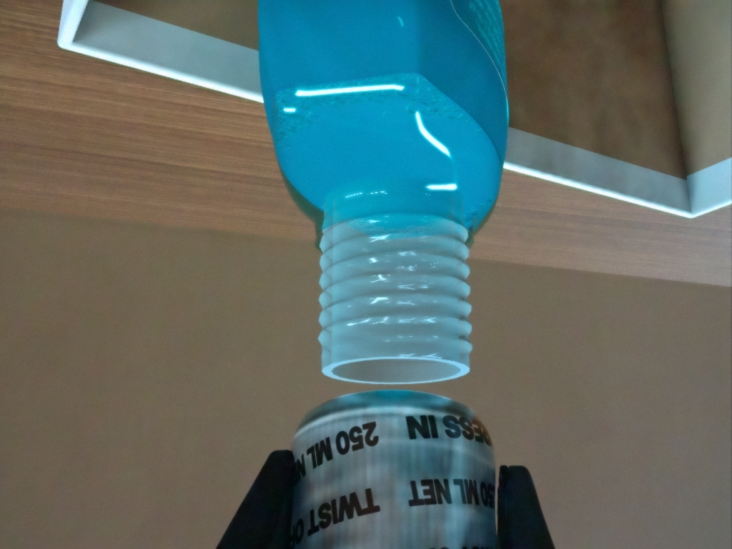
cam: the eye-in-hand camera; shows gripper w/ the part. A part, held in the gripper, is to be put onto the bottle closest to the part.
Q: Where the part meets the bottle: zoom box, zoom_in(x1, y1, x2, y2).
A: zoom_in(240, 229, 560, 549)
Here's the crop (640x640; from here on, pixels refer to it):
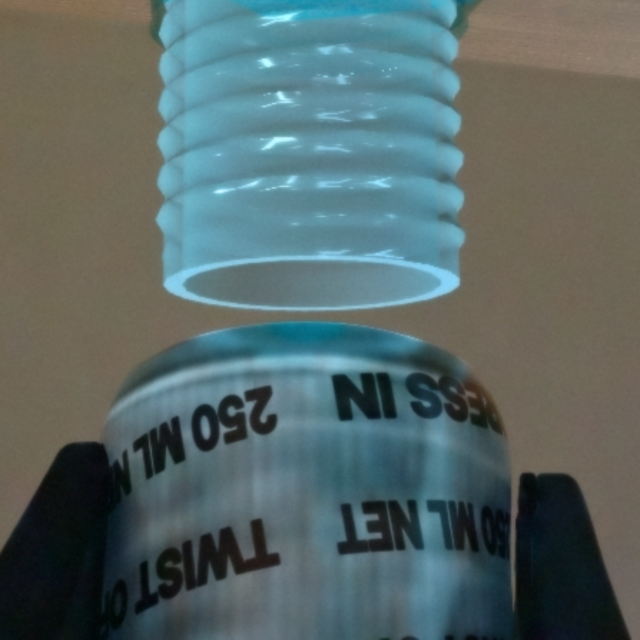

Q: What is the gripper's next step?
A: Swing the part's back end 16° away from the camera, pivoting on its leading end. Shift the part 0.8 mm right and 7.4 mm toward the camera. Then slide it straight on.
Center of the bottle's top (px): (311, 285)
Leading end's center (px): (303, 398)
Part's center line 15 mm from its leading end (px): (304, 579)
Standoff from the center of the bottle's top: 8.0 mm
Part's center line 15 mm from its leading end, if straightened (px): (305, 587)
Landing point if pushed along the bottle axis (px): (301, 302)
